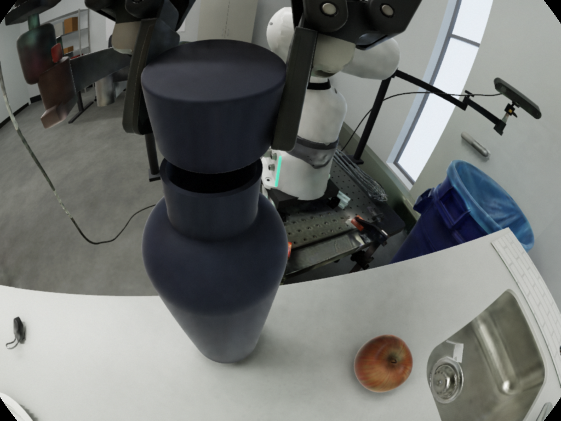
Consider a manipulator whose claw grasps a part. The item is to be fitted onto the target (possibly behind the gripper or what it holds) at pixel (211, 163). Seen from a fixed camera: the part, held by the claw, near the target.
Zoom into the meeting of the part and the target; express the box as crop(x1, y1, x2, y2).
crop(120, 40, 360, 280)
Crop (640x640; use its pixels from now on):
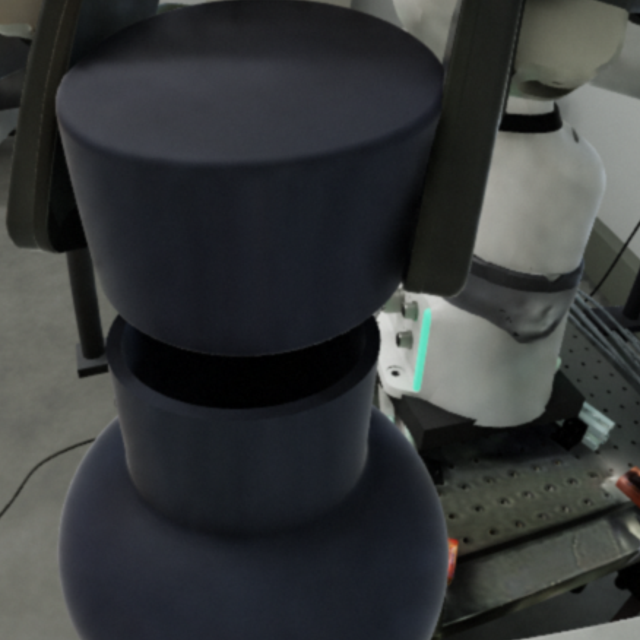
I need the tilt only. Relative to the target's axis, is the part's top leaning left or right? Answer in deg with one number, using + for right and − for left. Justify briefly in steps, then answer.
Bottom at (253, 235)
20 mm back along its center line: (252, 106)
If it were straight, that would be at (259, 90)
The difference has a component of 6.7 px left
At about 8.57 px/mm, that's 6.7 / 8.57 = 0.8 mm
Its top leans asin(0.8 / 20) = 2° that way, so its bottom points right
Answer: -2
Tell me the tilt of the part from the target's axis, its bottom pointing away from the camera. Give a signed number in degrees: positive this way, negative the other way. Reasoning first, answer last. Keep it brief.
If it were straight, the part would be seen about 65° from end-on
It's seen about 49° from end-on
Its top leans 65 - 49 = 16° toward the camera, so its bottom points away from the camera
Answer: 16
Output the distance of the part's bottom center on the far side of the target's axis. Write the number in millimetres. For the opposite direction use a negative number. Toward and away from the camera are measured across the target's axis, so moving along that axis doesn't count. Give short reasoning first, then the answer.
Bottom at (253, 235), target at (243, 328)
Gap along the axis ≈ 9.4 mm
Pushed straight on, it lands at (252, 294)
Its miss has a component of 33.0 px away from the camera
Scale that way ≈ 3.89 px/mm
Offset = 33.0 / 3.89 = 8.5 mm
Answer: 8.5
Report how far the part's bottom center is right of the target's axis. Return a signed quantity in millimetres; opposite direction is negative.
1.2
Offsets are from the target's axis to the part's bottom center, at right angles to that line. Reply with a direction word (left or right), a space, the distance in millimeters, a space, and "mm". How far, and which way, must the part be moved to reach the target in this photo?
left 1.2 mm
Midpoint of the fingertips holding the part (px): (235, 274)
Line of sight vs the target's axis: 56°
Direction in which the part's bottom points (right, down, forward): [-0.19, 0.48, 0.86]
